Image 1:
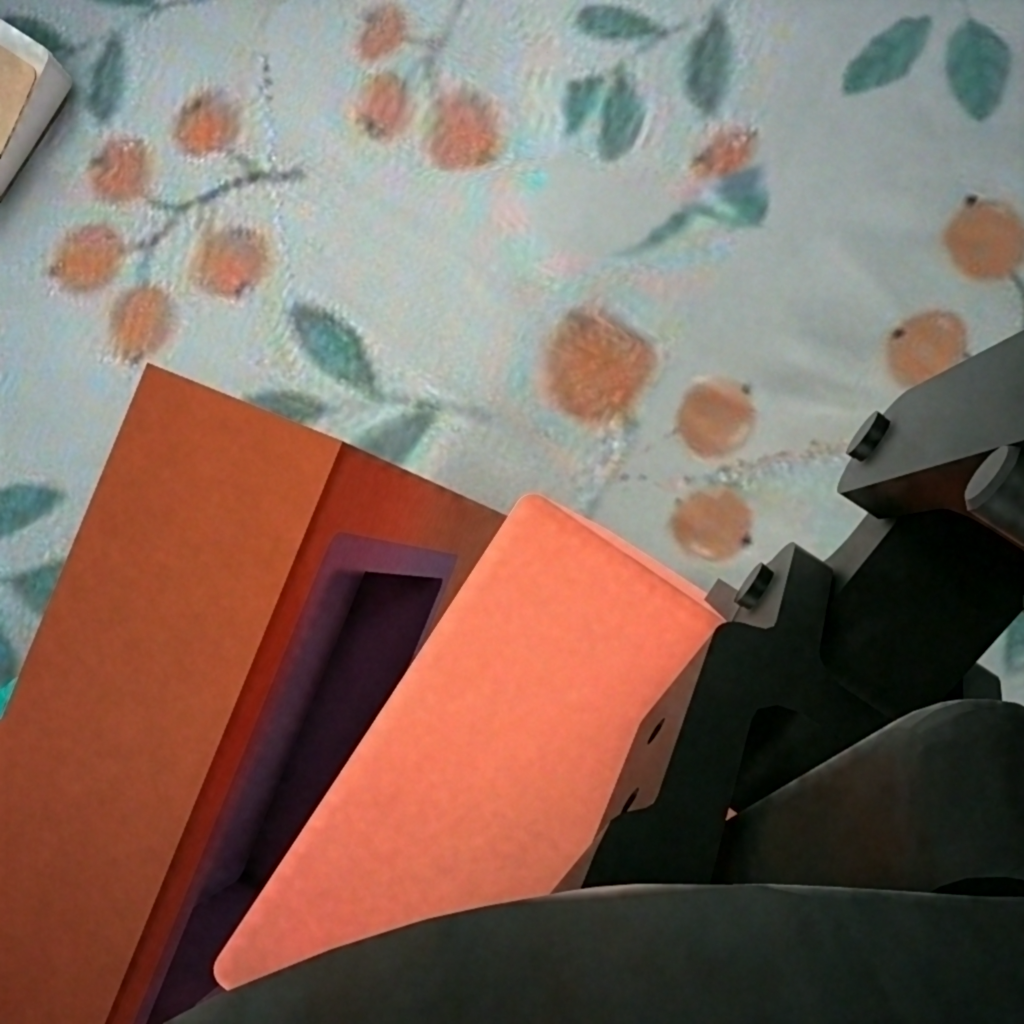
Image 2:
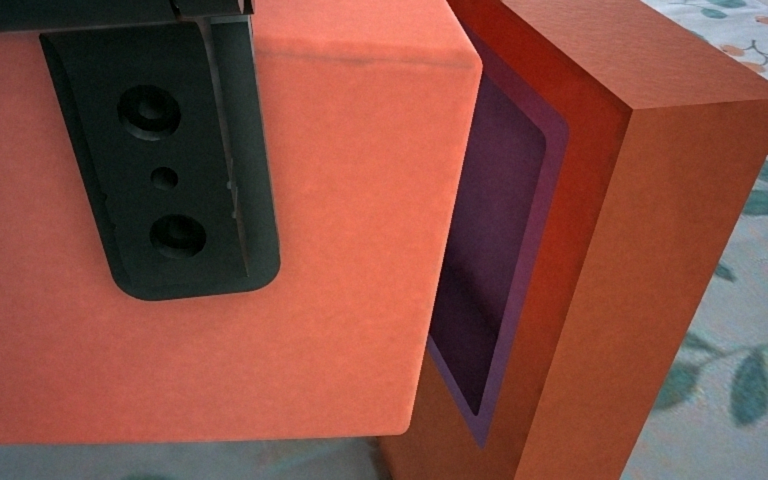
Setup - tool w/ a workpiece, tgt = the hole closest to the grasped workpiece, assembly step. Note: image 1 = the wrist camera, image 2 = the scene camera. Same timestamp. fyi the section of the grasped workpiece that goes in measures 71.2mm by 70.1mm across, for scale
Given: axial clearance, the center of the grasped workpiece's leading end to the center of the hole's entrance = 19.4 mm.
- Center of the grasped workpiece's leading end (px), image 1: (435, 703)
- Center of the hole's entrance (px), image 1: (317, 772)
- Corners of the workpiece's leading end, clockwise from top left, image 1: (522, 485), (594, 521), (379, 844), (200, 973)
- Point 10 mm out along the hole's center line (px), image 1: (368, 795)
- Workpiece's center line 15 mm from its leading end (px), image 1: (517, 763)
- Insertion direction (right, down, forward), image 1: [-0.91, -0.37, 0.18]
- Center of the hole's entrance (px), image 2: (437, 196)
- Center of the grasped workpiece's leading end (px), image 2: (407, 163)
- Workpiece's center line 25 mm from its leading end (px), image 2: (271, 157)
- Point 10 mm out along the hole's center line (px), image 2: (397, 201)
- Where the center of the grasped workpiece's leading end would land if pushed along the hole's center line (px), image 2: (501, 154)
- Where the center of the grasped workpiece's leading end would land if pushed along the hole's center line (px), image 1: (321, 653)
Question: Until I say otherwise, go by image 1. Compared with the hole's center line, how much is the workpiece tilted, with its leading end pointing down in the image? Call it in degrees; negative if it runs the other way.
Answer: -12
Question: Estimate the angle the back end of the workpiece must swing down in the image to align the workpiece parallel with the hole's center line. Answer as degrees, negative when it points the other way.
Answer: -12
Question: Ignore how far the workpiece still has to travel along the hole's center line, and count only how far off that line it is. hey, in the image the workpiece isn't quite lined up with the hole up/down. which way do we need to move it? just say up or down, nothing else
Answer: down
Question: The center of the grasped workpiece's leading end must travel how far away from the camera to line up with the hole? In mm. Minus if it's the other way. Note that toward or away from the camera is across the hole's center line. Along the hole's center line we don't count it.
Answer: 30
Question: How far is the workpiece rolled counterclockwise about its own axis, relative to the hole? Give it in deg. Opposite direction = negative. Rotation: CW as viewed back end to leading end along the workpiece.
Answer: 1
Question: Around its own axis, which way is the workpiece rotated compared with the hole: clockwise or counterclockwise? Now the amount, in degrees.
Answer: 1 degree counterclockwise
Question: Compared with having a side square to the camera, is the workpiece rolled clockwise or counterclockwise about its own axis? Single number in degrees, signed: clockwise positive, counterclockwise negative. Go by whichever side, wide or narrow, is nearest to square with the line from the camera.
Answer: -13
